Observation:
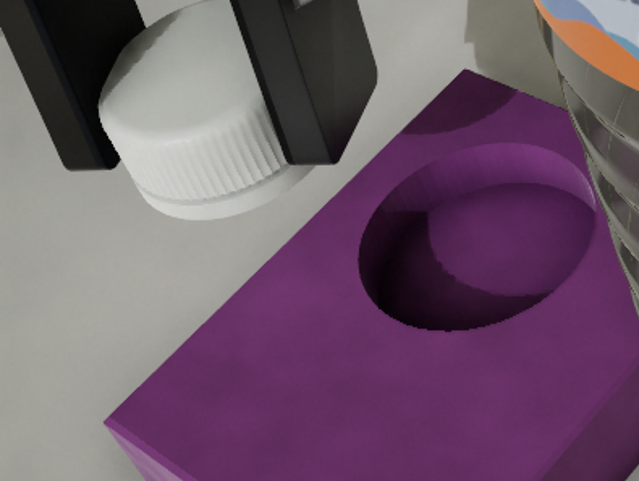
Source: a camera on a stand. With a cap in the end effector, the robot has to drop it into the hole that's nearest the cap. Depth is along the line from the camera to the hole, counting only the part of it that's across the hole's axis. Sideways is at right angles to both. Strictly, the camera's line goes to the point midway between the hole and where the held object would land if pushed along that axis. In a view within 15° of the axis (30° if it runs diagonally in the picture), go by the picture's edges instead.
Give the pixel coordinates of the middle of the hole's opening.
[475, 232]

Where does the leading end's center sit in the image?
[237, 139]

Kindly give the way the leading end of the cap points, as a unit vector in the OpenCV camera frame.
[0.26, 0.70, 0.66]

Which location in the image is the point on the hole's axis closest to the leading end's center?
[423, 111]

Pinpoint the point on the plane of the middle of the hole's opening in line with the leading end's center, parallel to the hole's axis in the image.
[300, 255]

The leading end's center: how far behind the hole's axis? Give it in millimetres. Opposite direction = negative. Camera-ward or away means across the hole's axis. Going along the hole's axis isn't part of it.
12.0
